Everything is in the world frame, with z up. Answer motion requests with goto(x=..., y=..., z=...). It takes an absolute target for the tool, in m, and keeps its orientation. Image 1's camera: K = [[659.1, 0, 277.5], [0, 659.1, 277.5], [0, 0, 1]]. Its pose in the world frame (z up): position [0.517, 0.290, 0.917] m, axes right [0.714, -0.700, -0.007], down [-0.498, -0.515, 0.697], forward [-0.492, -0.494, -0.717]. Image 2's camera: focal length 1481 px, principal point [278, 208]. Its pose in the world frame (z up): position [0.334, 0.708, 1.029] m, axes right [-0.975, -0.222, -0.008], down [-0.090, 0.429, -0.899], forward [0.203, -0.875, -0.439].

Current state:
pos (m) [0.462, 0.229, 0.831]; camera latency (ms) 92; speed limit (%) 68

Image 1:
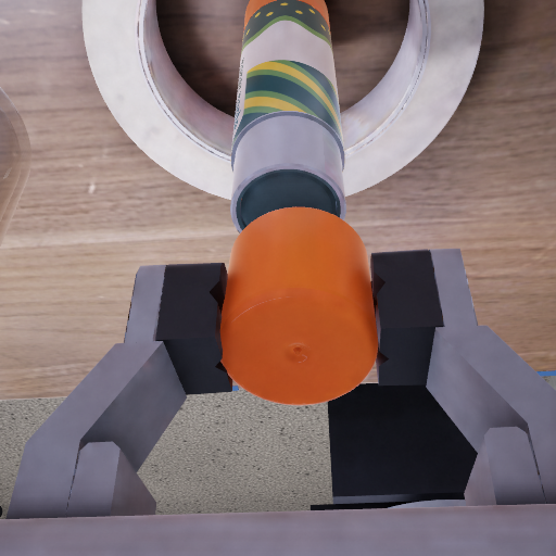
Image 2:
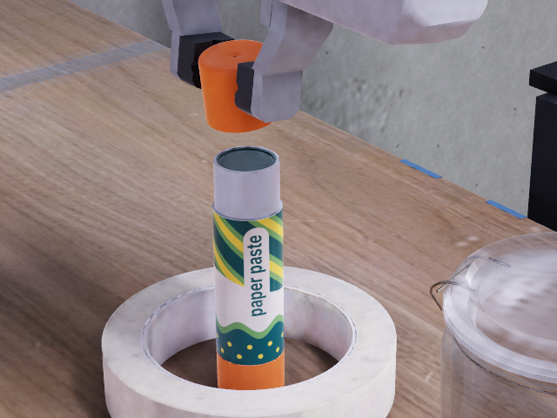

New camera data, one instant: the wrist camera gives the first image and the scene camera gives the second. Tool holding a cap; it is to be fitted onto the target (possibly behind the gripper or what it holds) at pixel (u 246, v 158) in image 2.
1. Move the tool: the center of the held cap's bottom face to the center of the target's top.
goto(x=0.461, y=0.230, z=0.814)
